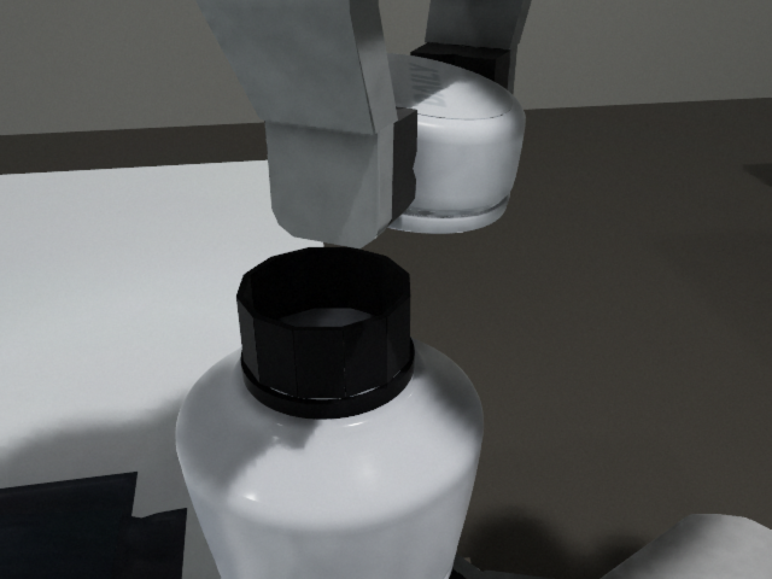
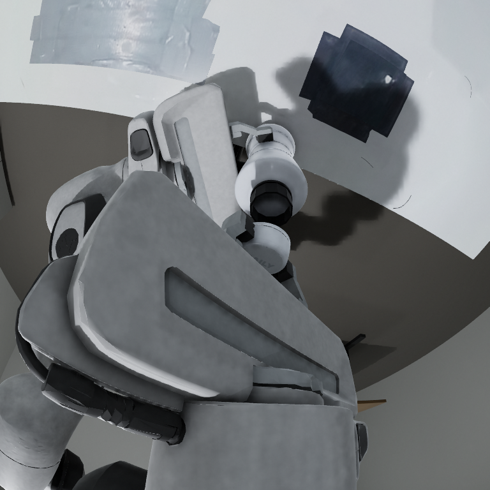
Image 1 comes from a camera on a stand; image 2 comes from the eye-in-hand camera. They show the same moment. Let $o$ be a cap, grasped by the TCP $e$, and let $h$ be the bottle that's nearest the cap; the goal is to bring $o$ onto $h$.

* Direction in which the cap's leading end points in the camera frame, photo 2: [0.21, -0.74, 0.64]
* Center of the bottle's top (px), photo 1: (325, 284)
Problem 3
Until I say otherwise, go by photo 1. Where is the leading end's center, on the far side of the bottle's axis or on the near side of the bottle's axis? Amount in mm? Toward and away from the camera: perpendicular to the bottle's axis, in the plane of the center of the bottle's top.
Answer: Far side, 1.8 mm
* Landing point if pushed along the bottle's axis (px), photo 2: (264, 225)
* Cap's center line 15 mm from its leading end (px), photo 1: (416, 104)
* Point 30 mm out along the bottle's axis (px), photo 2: (271, 234)
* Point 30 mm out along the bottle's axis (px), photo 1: (317, 136)
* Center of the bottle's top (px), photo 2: (271, 210)
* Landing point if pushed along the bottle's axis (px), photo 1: (400, 278)
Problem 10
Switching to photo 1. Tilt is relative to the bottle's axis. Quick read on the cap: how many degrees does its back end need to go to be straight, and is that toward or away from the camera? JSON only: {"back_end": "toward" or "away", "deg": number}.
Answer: {"back_end": "away", "deg": 3}
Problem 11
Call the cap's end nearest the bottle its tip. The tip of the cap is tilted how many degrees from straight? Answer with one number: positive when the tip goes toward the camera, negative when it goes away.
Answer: -3°
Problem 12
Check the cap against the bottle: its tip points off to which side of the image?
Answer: Left
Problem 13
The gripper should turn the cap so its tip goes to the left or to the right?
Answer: So the tip goes to the right.
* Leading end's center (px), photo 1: (400, 181)
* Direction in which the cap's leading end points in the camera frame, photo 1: [-0.18, 0.83, 0.53]
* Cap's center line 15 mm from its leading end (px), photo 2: (260, 256)
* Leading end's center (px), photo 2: (264, 241)
